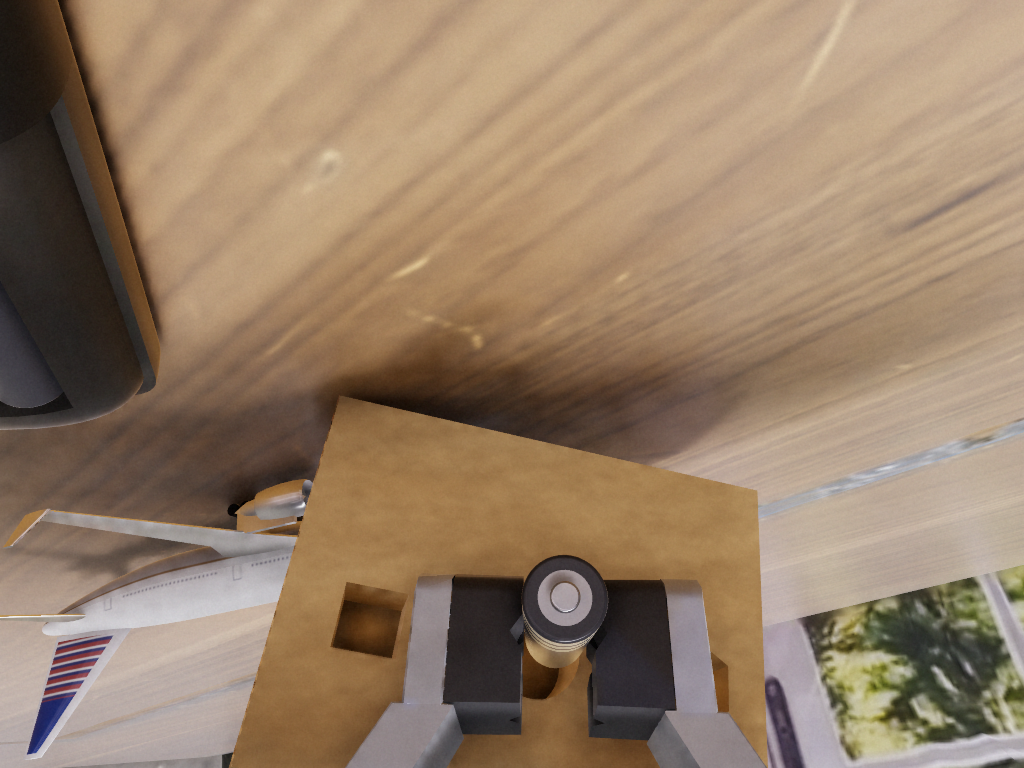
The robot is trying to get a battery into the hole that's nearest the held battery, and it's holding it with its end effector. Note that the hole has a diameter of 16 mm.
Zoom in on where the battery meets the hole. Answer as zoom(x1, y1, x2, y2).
zoom(400, 528, 640, 768)
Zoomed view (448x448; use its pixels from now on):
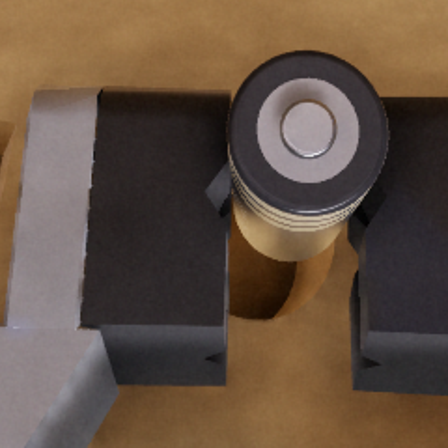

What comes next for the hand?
Tilt the battery's tail end 14° to the right and 5° toward the top of the picture, pivoting on its leading end. Then push it straight in.

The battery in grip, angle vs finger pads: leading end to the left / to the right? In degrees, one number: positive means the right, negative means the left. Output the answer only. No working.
0
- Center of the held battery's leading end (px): (289, 202)
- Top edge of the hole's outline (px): (253, 146)
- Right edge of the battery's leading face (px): (345, 203)
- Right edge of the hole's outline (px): (334, 234)
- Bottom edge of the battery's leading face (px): (290, 262)
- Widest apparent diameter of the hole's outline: 175 px
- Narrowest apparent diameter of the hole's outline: 158 px
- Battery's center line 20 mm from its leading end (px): (296, 175)
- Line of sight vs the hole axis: 18°
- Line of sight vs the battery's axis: 6°
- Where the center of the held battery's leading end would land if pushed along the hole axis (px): (261, 222)
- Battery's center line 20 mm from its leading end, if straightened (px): (358, 151)
